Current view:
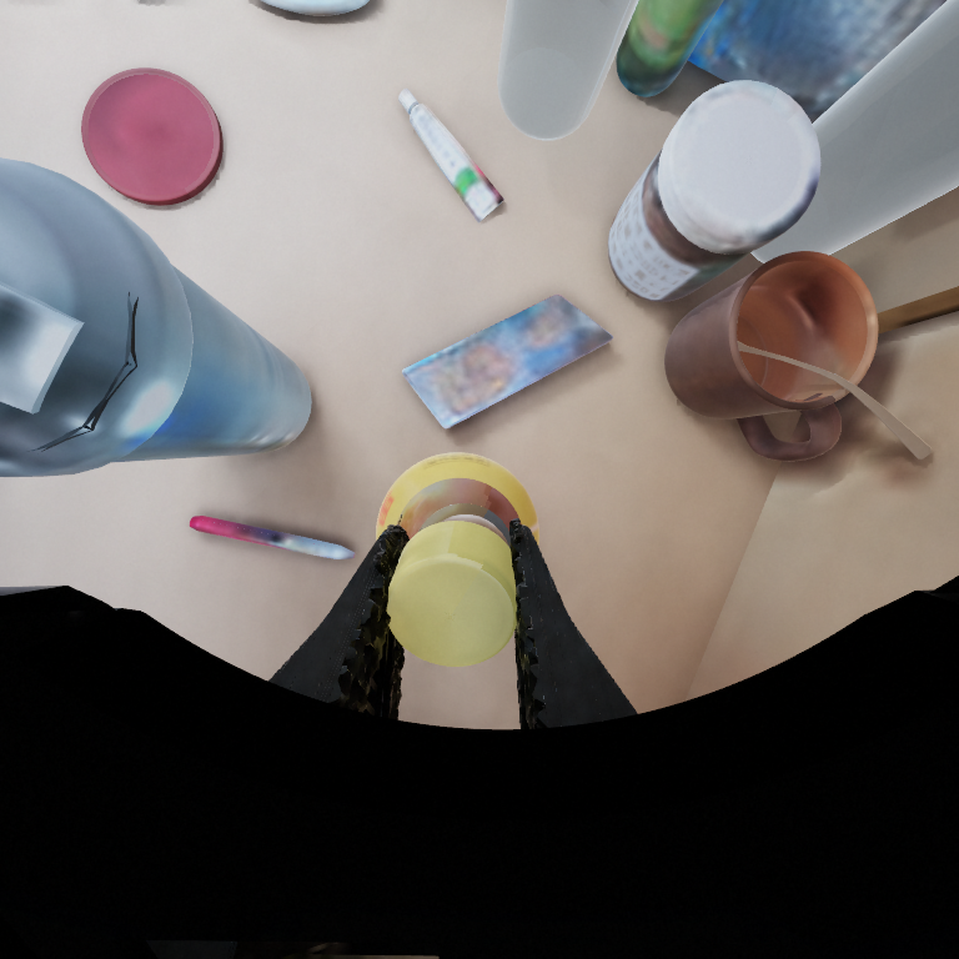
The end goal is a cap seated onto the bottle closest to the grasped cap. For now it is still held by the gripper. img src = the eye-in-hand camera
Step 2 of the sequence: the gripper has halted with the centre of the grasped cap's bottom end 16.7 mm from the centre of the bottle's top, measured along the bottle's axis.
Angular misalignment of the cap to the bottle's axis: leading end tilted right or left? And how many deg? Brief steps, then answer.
Leading end at [458, 574]
10 mm back along its center line: [453, 598]
If it were straight, that would be at [460, 584]
The difference has a component of 6.3 px left
At about 4.31 px/mm, that's 6.3 / 4.31 = 1.5 mm
Its tail end leans asin(1.5 / 10) = 9° that way, so its leading end points right
=> right, 9°

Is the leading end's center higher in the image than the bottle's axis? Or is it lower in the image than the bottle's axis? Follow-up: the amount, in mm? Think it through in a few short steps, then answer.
Leading end at [458, 574], bottle at [467, 564]
Gap along the axis ≈ 16.7 mm
Pushed straight on, it lands at [455, 561]
Its miss has a component of 3.4 px up in the image
Scale that way ≈ 3.43 px/mm
Offset = 3.4 / 3.43 = 1.0 mm
=> higher, 1.0 mm

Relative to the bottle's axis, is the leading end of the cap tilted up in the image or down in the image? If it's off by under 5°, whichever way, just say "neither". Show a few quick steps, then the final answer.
Leading end at [458, 574]
10 mm back along its center line: [453, 598]
If it were straight, that would be at [460, 584]
The difference has a component of 13.9 px down in the image
At about 4.28 px/mm, that's 13.9 / 4.28 = 3.2 mm
Its tail end leans asin(3.2 / 10) = 19° that way, so its leading end points up in the image
=> up
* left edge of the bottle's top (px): [423, 565]
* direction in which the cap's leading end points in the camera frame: [0.06, -0.35, 0.93]
